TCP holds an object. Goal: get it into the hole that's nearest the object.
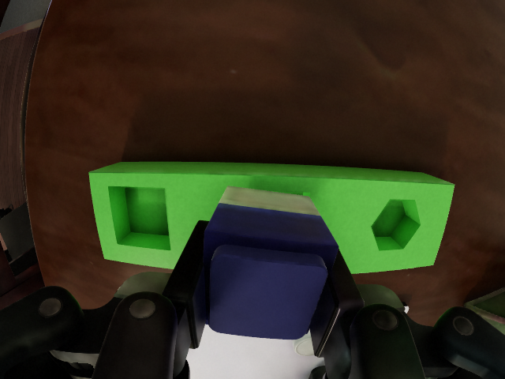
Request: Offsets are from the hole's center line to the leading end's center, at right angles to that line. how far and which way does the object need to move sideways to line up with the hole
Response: 3.9 mm right

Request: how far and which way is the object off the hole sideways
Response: 3.9 mm left

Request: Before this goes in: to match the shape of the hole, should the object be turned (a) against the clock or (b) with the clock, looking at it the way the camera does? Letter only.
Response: a

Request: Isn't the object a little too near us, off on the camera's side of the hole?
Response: Yes

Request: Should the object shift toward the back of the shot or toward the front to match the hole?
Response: Toward the back

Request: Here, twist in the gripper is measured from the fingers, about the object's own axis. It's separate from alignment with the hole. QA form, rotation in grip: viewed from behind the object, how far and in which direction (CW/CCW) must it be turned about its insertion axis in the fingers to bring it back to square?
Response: 3° CCW

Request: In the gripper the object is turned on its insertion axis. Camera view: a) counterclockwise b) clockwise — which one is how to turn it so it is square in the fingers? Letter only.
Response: a
